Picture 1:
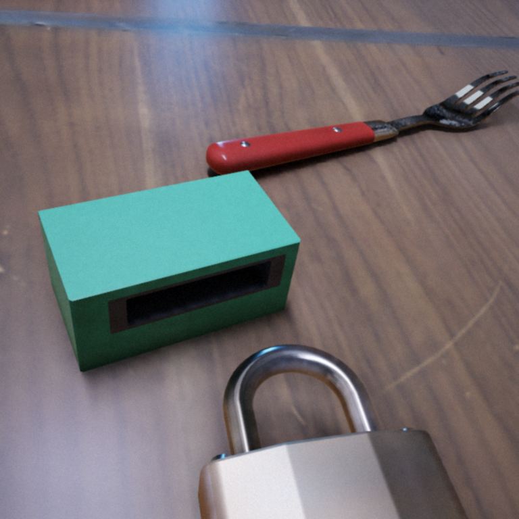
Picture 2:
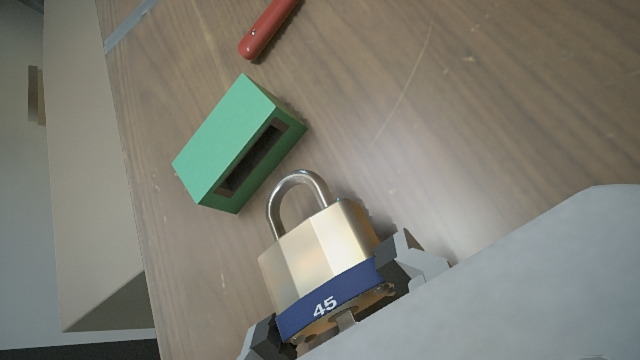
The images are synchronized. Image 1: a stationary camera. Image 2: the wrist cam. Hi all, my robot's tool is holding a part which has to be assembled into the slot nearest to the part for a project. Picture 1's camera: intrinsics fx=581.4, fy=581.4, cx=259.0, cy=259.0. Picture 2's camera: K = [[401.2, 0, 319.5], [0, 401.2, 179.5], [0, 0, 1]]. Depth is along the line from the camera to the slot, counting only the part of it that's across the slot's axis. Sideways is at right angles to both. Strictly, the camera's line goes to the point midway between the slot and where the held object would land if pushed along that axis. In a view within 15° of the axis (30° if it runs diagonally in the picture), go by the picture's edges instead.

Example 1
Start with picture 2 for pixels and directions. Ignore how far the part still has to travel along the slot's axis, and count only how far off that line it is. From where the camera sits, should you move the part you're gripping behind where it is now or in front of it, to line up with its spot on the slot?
Behind

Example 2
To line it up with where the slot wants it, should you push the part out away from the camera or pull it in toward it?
Push out

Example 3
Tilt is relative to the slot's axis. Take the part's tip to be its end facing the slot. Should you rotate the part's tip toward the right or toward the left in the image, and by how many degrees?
Toward the left, 14°

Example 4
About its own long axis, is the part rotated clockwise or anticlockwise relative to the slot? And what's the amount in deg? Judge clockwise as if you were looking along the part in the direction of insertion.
0°

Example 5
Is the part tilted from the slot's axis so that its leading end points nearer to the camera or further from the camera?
nearer
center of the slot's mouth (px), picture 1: (201, 292)
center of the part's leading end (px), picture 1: (280, 347)
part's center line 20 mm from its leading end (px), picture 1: (300, 414)
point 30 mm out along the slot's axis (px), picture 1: (245, 372)
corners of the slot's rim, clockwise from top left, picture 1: (126, 299), (271, 260), (266, 286), (127, 326)
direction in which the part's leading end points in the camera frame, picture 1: [-0.21, -0.69, 0.70]
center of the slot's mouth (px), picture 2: (251, 159)
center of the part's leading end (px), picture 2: (284, 176)
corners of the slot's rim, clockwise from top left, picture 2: (270, 124), (283, 132), (233, 191), (219, 187)
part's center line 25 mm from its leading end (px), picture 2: (302, 218)
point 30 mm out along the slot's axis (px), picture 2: (279, 194)
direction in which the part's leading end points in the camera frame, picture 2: [-0.38, -0.78, 0.50]
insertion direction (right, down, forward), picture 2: [-0.57, -0.62, 0.54]
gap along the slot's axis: 29.8 mm
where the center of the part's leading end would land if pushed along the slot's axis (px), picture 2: (255, 142)
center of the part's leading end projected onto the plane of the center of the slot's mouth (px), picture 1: (233, 270)

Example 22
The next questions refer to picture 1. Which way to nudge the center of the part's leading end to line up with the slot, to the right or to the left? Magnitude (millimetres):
11.1 mm left

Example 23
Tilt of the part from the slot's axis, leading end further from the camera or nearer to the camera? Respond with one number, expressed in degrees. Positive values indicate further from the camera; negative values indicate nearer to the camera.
7

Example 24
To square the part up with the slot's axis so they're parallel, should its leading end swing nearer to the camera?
yes
